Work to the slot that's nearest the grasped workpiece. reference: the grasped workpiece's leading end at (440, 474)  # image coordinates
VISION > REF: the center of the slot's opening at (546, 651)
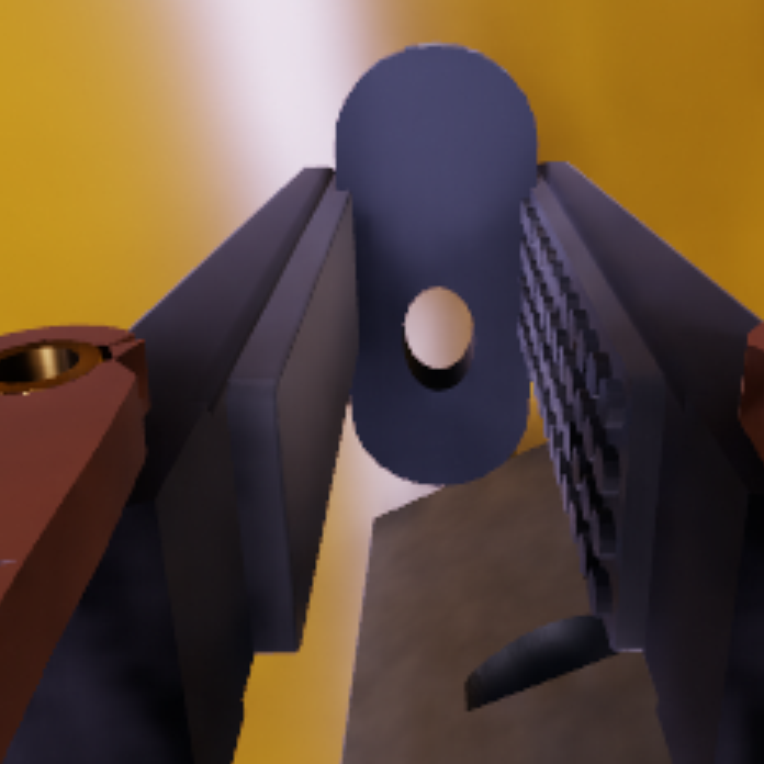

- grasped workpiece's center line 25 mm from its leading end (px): (438, 305)
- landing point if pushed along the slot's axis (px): (550, 661)

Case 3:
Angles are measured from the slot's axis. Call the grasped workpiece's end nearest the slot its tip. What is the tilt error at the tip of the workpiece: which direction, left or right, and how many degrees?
Left, 24.8°

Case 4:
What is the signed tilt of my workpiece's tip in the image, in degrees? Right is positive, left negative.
-24.8°

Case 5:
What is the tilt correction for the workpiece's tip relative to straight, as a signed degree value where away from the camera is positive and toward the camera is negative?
-10.3°

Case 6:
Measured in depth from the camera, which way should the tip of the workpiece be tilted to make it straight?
Toward the camera

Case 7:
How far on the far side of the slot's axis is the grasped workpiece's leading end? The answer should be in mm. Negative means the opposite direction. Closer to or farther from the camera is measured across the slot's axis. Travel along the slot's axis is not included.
-2

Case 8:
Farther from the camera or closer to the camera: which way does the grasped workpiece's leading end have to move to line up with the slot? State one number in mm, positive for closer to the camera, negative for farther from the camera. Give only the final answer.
-2
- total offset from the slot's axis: 2 mm
